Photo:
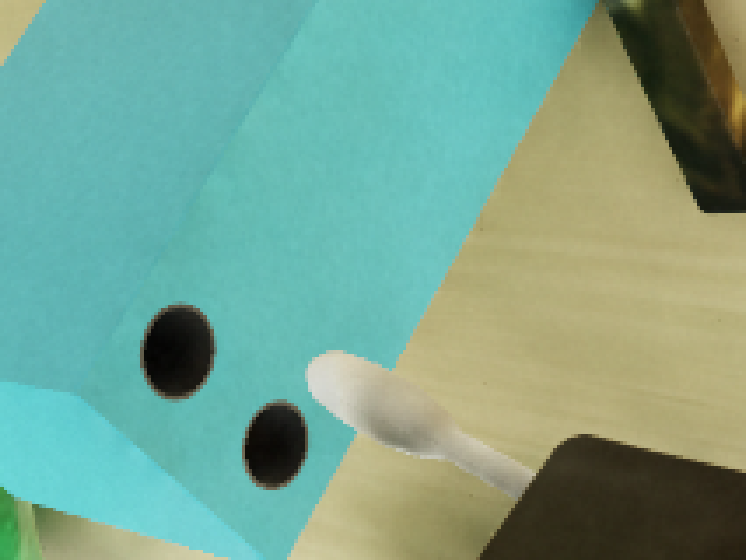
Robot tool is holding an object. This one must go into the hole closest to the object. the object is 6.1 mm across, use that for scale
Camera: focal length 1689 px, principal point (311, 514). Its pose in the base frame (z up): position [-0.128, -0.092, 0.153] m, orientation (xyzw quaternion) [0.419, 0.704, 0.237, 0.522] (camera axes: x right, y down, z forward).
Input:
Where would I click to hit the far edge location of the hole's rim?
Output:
(211, 357)
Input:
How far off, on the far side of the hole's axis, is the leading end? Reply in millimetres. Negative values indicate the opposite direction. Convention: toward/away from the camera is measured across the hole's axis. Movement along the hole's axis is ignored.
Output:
-6.0
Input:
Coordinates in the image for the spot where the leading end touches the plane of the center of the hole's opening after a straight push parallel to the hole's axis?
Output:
(136, 340)
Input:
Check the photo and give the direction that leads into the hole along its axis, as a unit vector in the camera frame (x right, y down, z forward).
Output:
[-0.69, -0.17, 0.70]
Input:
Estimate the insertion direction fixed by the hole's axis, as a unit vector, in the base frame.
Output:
[0.67, -0.74, 0.00]
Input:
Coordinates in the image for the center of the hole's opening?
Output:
(178, 352)
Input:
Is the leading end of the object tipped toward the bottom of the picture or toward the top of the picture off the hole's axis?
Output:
Up
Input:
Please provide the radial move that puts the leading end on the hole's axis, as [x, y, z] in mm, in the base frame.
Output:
[3.9, 3.5, -3.0]
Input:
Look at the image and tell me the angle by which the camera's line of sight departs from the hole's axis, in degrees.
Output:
40 degrees
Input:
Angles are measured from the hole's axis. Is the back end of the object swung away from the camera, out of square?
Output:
No
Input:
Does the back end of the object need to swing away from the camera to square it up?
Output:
Yes
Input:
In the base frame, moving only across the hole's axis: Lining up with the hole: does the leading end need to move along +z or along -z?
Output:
-z
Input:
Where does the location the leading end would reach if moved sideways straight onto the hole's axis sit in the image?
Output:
(360, 381)
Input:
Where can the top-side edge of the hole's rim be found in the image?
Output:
(185, 307)
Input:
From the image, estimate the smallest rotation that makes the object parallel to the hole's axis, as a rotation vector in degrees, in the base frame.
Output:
[-11, -10, -1]
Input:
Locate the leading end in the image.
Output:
(318, 369)
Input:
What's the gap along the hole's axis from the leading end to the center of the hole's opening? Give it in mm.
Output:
28.0 mm
